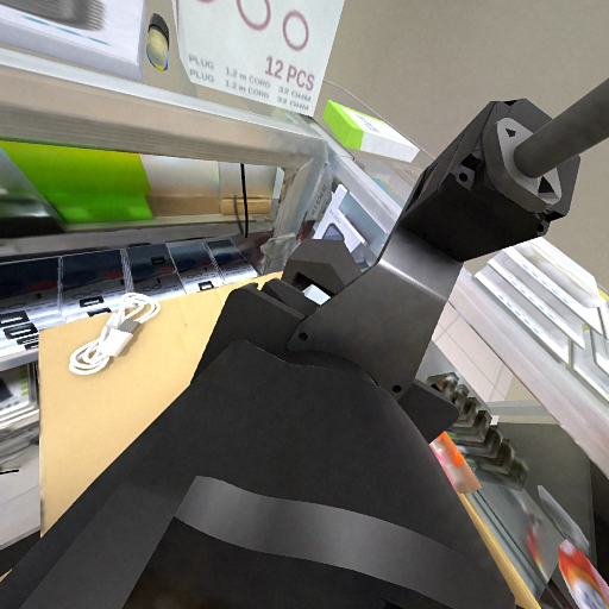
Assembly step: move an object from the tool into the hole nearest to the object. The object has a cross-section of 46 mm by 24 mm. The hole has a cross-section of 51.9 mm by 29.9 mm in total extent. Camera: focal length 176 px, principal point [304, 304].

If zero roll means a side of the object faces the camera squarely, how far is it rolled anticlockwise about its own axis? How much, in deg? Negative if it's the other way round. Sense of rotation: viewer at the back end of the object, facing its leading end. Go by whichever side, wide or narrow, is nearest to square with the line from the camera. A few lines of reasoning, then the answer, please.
Across its leading end, its midline runs from [307, 286] to [339, 310]
Square to the camera, that would run from [305, 290] to [343, 307]
So it's rolled about 21° clockwise
Final answer: -21

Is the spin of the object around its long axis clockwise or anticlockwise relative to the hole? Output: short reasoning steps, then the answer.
Across its leading end, its midline runs from [307, 286] to [339, 310]
Matched to the hole, that would run from [306, 288] to [342, 308]
So it's rolled about 13° clockwise
Final answer: Clockwise

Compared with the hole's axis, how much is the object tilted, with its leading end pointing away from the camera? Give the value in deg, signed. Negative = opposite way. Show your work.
If it were straight, the object would be seen about 49° from end-on
It's seen about 59° from end-on
Its back end leans 59 - 49 = 10° further from the camera, so its leading end points nearer to the camera
Final answer: -10

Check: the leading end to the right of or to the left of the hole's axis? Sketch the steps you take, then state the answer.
Leading end at [324, 298], hole at [312, 291]
Gap along the axis ≈ 4.6 mm
Pushed straight in, it lands at [325, 296]
Its miss has a component of 13.5 px to the right
Scale that way ≈ 0.9 px/mm
Offset = 13.5 / 0.9 = 15.0 mm
Final answer: Right
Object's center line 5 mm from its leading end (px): [322, 302]
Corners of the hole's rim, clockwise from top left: [296, 270], [339, 296], [327, 309], [289, 287]
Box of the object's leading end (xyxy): [303, 283, 346, 312]
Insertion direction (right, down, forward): [0.39, -0.70, 0.60]
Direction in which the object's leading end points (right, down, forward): [0.42, -0.79, 0.45]
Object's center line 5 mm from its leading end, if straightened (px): [322, 302]
